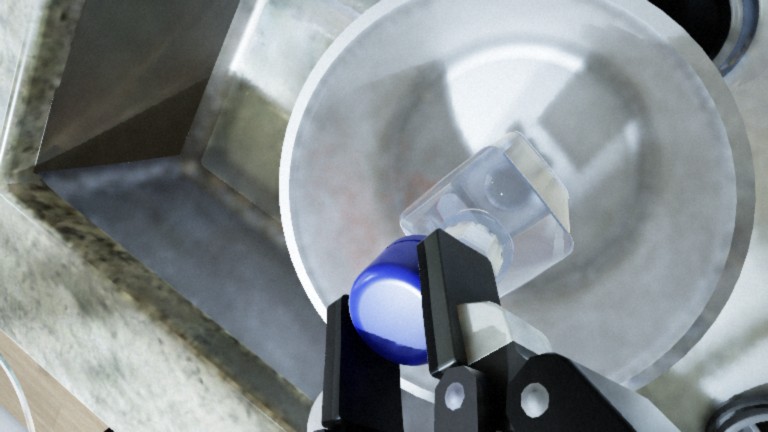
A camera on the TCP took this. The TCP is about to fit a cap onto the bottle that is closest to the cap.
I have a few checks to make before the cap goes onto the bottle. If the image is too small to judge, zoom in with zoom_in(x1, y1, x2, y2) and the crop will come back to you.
zoom_in(320, 150, 530, 360)
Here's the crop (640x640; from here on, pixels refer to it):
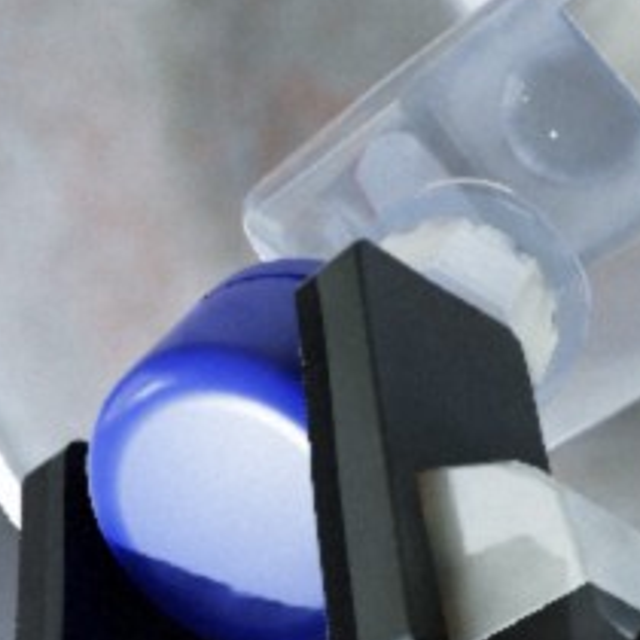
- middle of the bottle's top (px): (422, 365)
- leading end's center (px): (319, 406)
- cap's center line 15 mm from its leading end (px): (261, 480)
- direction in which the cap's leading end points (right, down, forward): [0.43, -0.33, 0.84]
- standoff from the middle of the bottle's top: 25.2 mm
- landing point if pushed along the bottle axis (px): (376, 329)
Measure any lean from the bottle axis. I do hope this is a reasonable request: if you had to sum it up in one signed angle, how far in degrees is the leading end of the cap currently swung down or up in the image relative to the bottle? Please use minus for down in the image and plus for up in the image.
+7°
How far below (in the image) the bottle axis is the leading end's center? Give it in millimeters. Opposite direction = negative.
-3.7
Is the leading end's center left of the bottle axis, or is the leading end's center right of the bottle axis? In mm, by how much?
5.5 mm left
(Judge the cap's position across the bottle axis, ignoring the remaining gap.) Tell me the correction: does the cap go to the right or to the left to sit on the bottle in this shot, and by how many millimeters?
To the right, 5.5 millimeters
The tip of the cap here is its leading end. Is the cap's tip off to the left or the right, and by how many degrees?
The right, 6°
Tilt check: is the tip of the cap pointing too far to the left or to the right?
right
